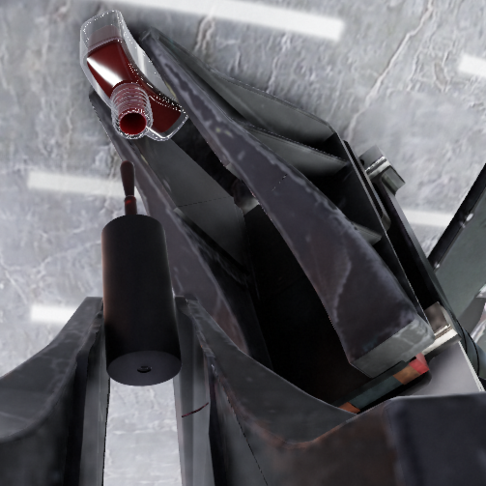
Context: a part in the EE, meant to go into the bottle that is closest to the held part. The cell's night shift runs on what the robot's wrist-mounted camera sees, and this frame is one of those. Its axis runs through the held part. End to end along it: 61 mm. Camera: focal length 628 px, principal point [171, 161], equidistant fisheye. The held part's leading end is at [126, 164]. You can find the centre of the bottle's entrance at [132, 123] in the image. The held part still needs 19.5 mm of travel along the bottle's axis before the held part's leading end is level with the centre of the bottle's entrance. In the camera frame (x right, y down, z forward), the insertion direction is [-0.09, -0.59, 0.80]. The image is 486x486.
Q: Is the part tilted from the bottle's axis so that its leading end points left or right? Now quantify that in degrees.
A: 0°

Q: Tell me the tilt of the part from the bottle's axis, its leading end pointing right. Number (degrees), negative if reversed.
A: 0

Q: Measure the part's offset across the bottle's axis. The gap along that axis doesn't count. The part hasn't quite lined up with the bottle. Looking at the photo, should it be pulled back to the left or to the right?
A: It should be pulled back to the right.

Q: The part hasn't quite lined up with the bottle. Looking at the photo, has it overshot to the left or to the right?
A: It has overshot to the left.

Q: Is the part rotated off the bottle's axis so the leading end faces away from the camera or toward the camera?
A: toward

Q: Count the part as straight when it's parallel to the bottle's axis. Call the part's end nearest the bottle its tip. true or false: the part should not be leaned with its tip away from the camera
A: false
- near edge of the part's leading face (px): [126, 158]
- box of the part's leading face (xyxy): [119, 159, 134, 169]
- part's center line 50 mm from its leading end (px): [139, 325]
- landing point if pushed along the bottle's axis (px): [124, 124]
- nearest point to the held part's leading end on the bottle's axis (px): [136, 163]
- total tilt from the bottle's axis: 6°
